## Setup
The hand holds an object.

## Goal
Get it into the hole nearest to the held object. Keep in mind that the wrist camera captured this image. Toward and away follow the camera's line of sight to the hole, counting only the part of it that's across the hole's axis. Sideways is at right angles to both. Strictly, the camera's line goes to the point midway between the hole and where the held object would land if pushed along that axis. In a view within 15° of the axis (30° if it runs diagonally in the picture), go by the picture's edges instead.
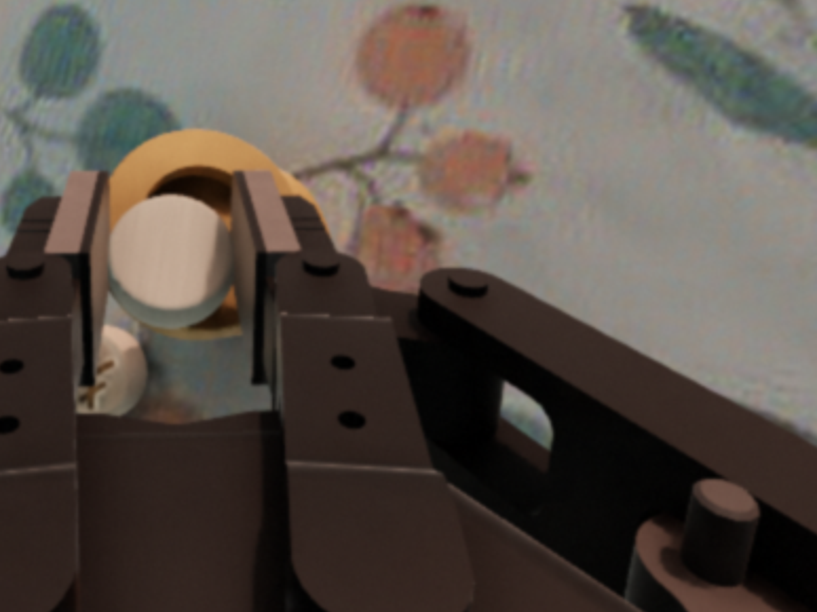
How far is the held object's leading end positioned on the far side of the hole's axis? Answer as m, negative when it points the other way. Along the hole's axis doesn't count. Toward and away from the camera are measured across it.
-0.0129

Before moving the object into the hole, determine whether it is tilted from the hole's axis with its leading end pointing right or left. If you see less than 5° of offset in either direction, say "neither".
right

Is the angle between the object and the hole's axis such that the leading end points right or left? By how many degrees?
right, 11°

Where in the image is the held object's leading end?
(171, 270)

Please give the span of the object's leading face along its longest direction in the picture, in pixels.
122 px

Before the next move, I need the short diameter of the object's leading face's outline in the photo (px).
114 px

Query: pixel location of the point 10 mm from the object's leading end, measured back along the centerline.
(170, 249)

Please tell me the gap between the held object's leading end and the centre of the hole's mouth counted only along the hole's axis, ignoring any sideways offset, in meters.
0.0045 m

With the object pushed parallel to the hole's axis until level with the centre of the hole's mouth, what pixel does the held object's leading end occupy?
(168, 276)
